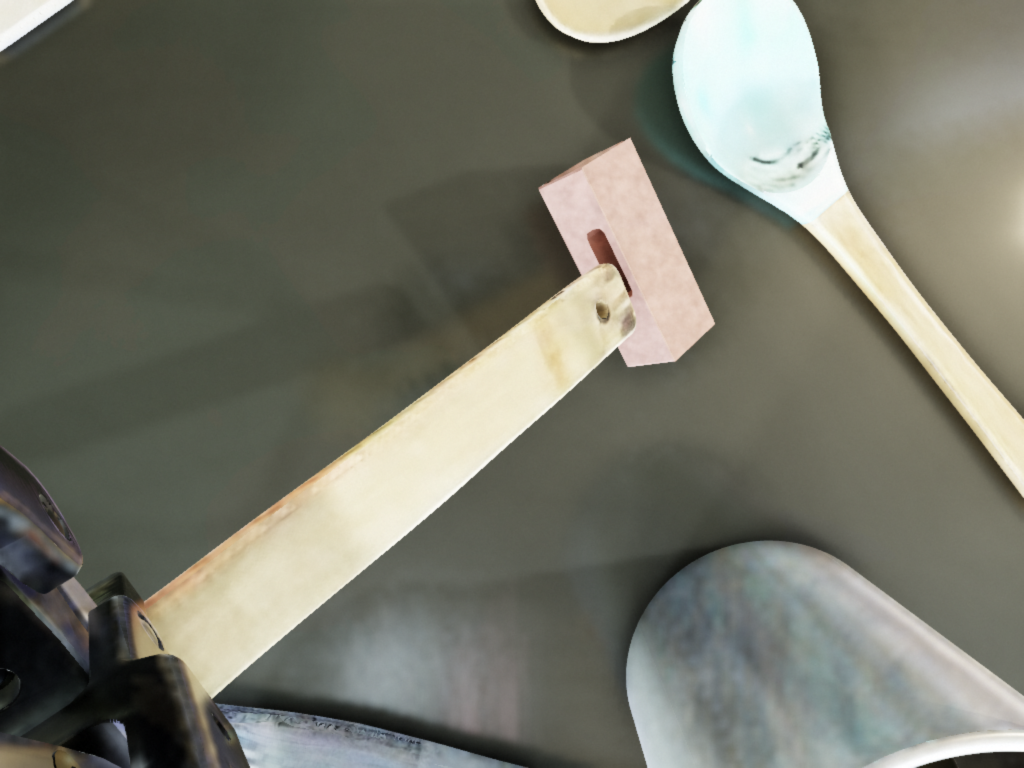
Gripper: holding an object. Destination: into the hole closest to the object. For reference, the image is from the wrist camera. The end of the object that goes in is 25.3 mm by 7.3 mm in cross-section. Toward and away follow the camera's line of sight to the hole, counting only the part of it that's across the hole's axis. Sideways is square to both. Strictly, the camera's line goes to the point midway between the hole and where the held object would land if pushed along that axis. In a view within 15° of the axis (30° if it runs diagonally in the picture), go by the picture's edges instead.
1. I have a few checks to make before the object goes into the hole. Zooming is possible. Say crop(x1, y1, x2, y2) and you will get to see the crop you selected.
crop(460, 120, 790, 450)
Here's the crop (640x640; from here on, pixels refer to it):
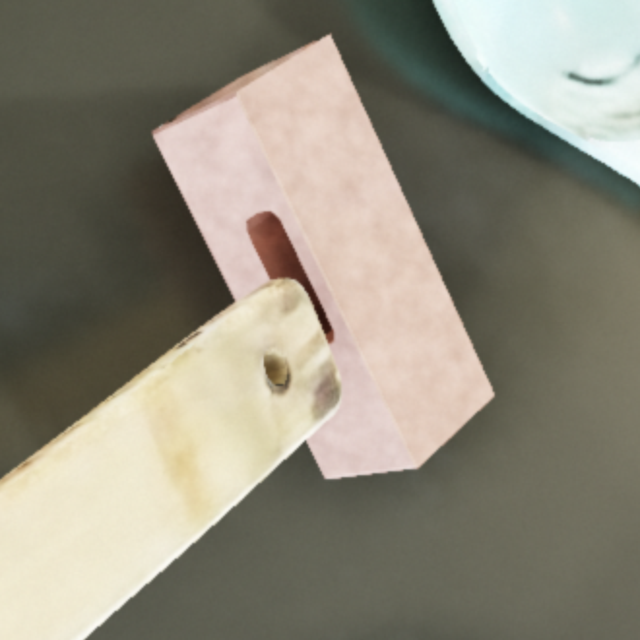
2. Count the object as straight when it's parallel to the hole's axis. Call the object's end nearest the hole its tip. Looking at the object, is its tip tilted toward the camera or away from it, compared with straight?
away
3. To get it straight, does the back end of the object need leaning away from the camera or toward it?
Away from the camera
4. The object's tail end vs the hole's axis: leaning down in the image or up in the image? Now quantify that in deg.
0°
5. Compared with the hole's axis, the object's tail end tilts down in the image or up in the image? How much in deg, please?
0°
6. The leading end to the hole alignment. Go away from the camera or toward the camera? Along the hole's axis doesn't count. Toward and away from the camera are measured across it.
away
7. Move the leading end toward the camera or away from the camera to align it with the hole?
away
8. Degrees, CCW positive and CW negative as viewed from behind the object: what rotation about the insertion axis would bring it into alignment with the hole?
3°
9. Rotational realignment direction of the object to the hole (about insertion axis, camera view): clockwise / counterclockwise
counterclockwise
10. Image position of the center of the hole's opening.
(290, 281)
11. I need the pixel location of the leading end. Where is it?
(313, 337)
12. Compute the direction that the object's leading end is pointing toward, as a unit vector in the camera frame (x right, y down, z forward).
[0.58, -0.47, 0.67]
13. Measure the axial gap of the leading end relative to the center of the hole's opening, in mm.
9 mm
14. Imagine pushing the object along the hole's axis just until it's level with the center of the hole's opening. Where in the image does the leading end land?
(345, 312)
